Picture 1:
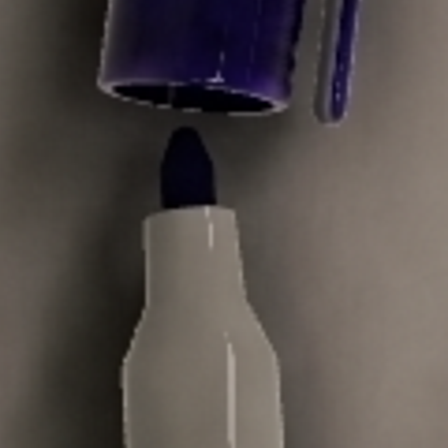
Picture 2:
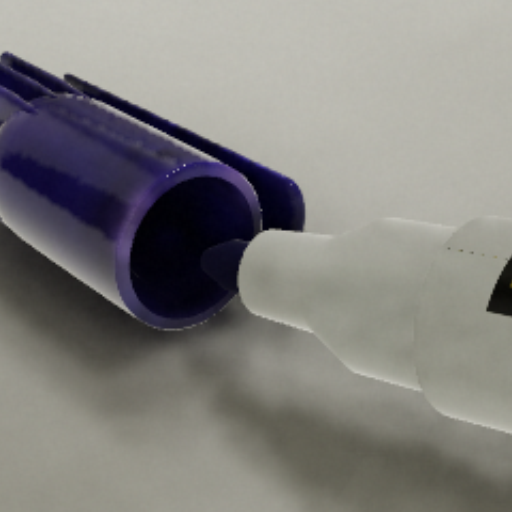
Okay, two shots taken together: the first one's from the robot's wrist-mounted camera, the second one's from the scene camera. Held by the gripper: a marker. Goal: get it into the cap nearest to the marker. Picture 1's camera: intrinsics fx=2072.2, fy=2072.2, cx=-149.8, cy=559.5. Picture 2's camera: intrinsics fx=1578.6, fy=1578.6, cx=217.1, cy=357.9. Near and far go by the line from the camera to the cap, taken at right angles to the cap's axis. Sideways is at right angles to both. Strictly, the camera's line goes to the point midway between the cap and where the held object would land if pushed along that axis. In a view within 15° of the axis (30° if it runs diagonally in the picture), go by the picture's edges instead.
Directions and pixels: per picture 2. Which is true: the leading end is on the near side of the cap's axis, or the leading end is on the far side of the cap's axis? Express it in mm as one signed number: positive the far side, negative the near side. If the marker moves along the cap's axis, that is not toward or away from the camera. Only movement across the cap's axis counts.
-0.3
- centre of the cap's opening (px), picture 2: (192, 248)
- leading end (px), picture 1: (183, 125)
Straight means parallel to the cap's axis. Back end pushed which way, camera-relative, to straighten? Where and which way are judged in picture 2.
Toward the camera.
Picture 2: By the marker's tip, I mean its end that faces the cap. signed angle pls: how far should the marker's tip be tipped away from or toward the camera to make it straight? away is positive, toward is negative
+3°
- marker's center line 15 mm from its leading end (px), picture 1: (195, 308)
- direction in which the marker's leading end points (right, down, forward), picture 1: [-0.05, -1.00, 0.05]
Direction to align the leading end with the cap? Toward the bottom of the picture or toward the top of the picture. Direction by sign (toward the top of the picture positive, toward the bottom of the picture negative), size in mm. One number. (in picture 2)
0.3
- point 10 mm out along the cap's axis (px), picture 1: (175, 220)
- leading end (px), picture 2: (204, 258)
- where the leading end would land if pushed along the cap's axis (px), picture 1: (188, 96)
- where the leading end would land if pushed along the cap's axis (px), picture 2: (189, 249)
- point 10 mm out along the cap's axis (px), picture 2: (261, 288)
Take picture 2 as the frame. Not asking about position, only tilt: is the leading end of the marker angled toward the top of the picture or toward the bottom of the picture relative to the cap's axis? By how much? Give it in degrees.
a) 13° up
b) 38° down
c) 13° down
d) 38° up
c
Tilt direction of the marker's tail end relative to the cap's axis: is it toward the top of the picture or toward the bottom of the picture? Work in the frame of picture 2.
up
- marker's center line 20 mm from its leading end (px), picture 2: (386, 298)
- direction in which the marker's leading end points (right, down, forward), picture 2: [-0.71, -0.19, 0.68]
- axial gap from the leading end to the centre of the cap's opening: 2.3 mm
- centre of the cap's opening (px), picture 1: (192, 97)
